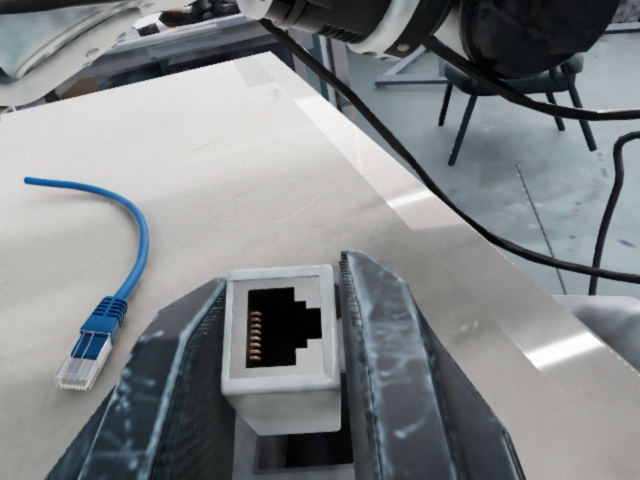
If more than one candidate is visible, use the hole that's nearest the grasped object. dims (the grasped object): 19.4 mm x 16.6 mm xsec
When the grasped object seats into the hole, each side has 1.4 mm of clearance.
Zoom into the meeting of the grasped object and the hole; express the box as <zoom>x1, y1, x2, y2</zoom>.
<zoom>130, 120, 490, 480</zoom>
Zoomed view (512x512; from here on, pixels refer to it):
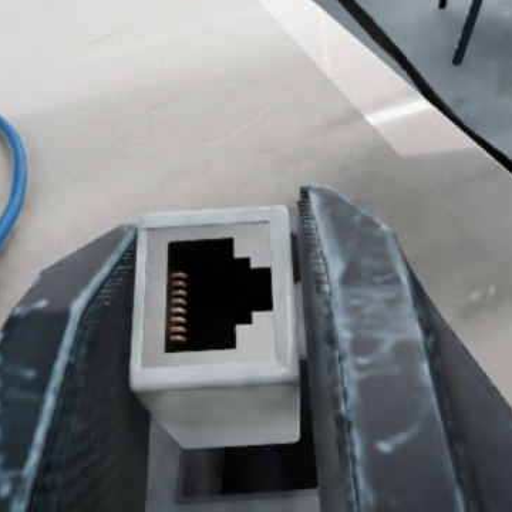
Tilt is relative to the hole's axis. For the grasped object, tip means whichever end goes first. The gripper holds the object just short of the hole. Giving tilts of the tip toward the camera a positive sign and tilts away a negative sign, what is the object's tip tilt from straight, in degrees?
-27°
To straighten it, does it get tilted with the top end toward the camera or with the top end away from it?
Top away
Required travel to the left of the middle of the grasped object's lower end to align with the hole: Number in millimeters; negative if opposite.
-0.2
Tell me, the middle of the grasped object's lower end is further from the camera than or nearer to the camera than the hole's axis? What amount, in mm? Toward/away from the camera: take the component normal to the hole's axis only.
3.0 mm further
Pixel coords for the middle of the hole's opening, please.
[253, 422]
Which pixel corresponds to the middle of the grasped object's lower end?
[238, 376]
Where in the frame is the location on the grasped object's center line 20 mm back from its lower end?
[226, 334]
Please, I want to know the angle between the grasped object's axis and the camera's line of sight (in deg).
15
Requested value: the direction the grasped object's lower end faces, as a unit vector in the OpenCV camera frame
[0.04, 0.52, 0.86]
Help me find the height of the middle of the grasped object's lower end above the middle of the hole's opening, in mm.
7.2
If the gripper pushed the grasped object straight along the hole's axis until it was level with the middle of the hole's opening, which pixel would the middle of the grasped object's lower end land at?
[248, 407]
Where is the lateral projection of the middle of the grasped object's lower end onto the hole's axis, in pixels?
[244, 391]
